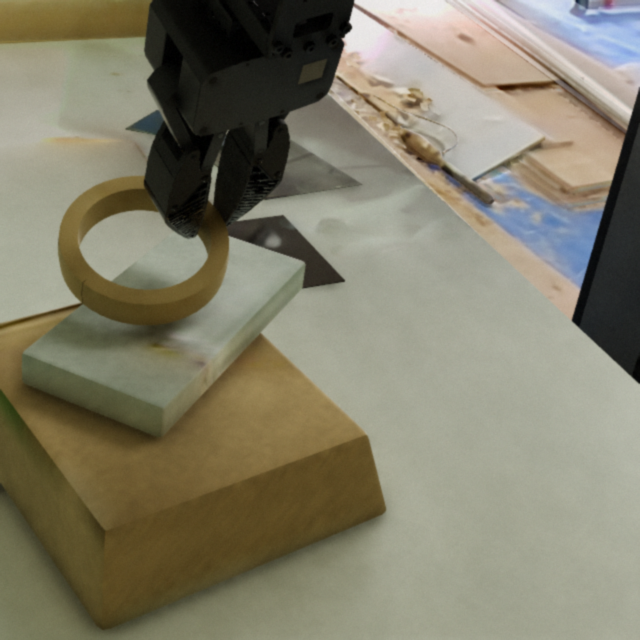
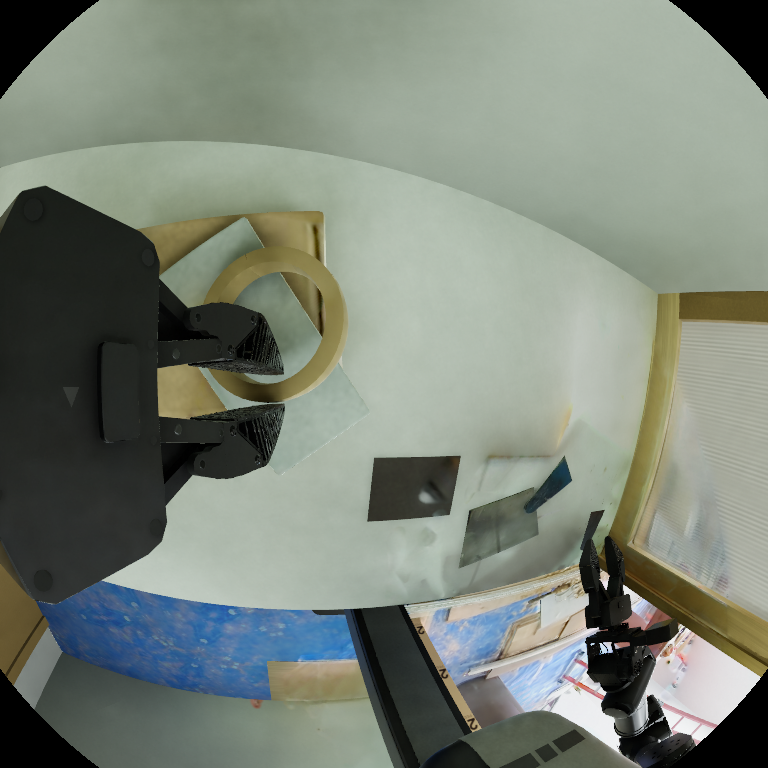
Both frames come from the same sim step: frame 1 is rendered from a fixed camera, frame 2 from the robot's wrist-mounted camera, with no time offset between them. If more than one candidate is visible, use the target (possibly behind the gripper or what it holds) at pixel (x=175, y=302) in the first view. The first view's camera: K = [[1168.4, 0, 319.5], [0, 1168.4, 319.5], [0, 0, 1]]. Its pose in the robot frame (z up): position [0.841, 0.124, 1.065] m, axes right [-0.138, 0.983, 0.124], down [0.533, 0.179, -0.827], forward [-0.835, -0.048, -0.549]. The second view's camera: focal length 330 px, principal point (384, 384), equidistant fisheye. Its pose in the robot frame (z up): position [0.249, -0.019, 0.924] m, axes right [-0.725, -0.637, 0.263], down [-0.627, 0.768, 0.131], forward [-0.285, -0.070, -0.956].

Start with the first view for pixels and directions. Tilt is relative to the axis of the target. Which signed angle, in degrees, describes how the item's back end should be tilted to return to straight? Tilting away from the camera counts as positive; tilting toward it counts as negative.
+19.1°
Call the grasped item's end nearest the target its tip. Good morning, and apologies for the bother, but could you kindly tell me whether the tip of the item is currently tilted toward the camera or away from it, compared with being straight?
Away
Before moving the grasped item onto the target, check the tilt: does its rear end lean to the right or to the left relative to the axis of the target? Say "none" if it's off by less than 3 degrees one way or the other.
none
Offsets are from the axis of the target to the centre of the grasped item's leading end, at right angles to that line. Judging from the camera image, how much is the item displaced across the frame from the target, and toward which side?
20 mm toward the left
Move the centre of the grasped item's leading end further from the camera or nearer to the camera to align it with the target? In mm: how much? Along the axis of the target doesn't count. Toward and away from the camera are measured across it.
nearer, 8 mm
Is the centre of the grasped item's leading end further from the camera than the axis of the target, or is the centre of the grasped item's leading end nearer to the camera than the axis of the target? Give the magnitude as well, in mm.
further, 8 mm
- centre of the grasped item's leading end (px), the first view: (143, 259)
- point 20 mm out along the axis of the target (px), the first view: (177, 273)
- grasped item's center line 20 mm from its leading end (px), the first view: (145, 237)
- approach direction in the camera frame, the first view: [-0.12, 0.83, 0.55]
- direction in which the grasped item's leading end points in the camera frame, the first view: [-0.16, 0.60, 0.79]
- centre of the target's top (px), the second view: (255, 347)
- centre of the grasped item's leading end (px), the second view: (276, 326)
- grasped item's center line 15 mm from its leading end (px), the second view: (267, 322)
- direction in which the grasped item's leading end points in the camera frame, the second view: [0.04, 0.01, 1.00]
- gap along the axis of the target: 23 mm
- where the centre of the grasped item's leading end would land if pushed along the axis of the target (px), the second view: (278, 327)
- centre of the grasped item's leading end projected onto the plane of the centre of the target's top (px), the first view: (142, 292)
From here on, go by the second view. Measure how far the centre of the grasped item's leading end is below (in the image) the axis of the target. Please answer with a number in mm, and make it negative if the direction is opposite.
-14
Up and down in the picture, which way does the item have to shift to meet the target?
Down
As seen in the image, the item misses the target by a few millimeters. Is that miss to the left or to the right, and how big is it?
To the right, 17 mm
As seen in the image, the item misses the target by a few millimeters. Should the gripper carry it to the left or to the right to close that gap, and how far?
To the left, 17 mm
